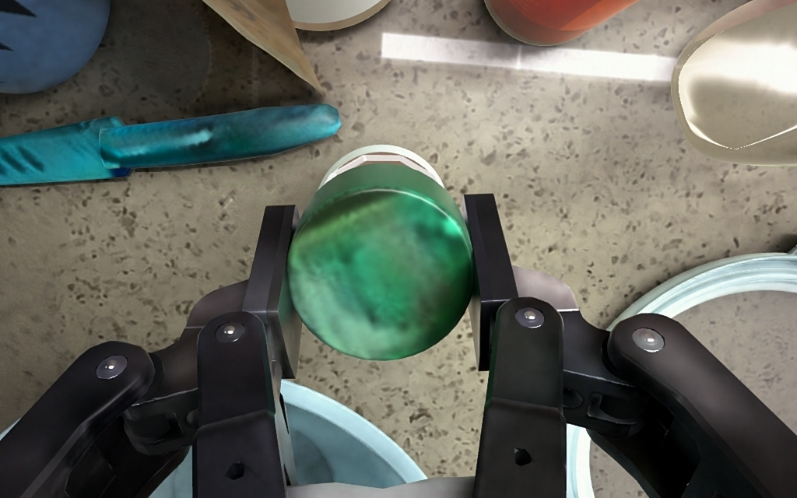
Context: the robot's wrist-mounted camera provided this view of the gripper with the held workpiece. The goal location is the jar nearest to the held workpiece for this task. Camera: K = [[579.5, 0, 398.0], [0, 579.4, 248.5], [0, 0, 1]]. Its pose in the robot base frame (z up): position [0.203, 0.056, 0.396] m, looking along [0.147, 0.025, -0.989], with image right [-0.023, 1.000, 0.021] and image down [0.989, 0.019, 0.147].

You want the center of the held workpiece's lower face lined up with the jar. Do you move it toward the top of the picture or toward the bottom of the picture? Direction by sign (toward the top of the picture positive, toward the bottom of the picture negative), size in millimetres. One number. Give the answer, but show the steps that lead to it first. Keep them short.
Leading end at (382, 248), jar at (382, 225)
Gap along the axis ≈ 7.1 mm
Pushed straight on, it lands at (382, 244)
Its miss has a component of 18.6 px toward the bottom of the picture
Scale that way ≈ 3.94 px/mm
Offset = 18.6 / 3.94 = 4.7 mm
Answer: 4.7

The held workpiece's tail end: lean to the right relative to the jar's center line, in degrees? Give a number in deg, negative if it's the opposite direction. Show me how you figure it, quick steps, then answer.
Leading end at (382, 248)
10 mm back along its center line: (381, 265)
If it were straight, that would be at (382, 255)
The difference has a component of 0.5 px to the left
At about 4.47 px/mm, that's 0.5 / 4.47 = 0.1 mm
Its tail end leans asin(0.1 / 10) = 1° that way, so its leading end points to the right
Answer: -1

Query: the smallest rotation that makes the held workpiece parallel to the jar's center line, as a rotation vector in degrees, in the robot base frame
[0, -14, 0]

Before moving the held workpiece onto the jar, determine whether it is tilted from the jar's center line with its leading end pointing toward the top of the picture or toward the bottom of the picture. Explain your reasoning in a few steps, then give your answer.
Leading end at (382, 248)
10 mm back along its center line: (381, 265)
If it were straight, that would be at (382, 255)
The difference has a component of 10.4 px toward the bottom of the picture
At about 4.41 px/mm, that's 10.4 / 4.41 = 2.4 mm
Its tail end leans asin(2.4 / 10) = 14° that way, so its leading end points toward the top of the picture
Answer: up

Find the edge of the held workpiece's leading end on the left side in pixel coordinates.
(294, 248)

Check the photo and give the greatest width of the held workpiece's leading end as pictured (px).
171

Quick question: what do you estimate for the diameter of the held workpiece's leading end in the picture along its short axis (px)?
161

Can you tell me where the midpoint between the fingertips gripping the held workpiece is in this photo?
(383, 227)

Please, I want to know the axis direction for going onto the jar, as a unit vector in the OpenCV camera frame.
[-0.02, -0.15, 0.99]

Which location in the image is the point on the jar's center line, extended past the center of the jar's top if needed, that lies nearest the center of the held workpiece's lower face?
(381, 228)
